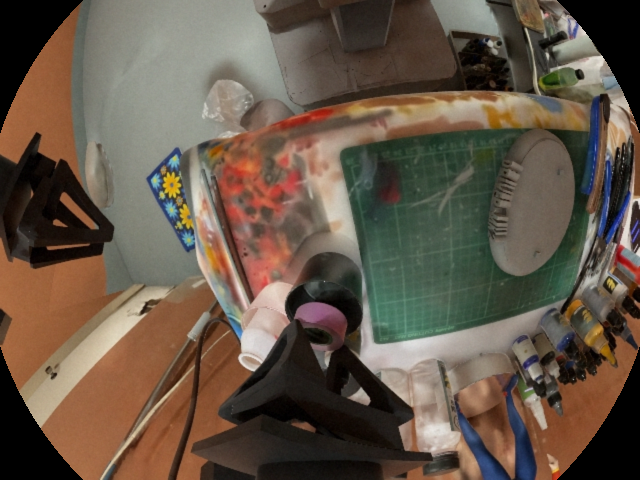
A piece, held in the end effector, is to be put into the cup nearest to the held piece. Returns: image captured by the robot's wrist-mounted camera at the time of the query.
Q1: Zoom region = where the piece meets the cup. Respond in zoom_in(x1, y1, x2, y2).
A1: zoom_in(240, 240, 400, 400)
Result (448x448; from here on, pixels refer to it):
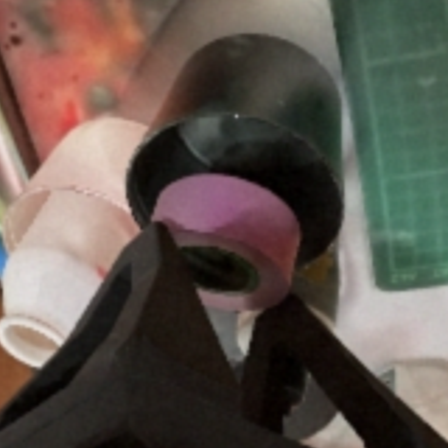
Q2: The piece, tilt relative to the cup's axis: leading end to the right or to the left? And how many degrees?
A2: 2° right
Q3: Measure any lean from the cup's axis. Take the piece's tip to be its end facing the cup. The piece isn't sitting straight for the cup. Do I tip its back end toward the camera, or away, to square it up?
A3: Toward
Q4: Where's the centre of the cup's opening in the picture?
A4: (232, 206)
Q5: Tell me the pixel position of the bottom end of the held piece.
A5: (228, 220)
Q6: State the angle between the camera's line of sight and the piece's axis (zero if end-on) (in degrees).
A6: 57
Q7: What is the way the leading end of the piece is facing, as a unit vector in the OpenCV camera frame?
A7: [0.23, -0.58, 0.78]
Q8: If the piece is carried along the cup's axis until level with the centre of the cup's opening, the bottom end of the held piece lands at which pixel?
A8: (232, 206)
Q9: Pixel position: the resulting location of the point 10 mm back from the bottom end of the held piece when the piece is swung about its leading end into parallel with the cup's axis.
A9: (222, 244)
